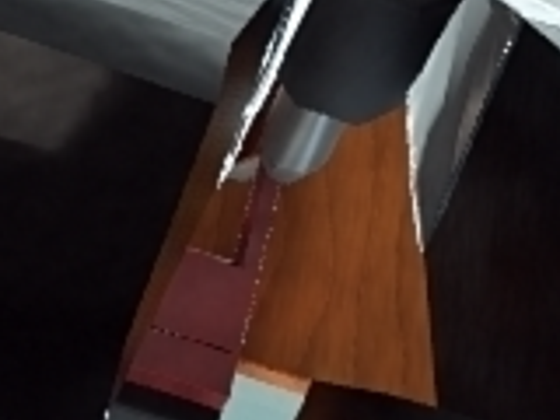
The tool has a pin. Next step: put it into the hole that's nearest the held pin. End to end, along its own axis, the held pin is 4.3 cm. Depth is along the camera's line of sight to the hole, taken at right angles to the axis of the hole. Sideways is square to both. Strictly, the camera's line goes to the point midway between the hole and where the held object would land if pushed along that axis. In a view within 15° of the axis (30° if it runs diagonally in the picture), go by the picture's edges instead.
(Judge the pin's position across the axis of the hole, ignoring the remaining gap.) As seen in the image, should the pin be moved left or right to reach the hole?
Left
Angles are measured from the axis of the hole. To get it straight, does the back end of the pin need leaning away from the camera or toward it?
Toward the camera
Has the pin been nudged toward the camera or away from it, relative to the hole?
Toward it
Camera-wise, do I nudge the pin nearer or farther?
farther
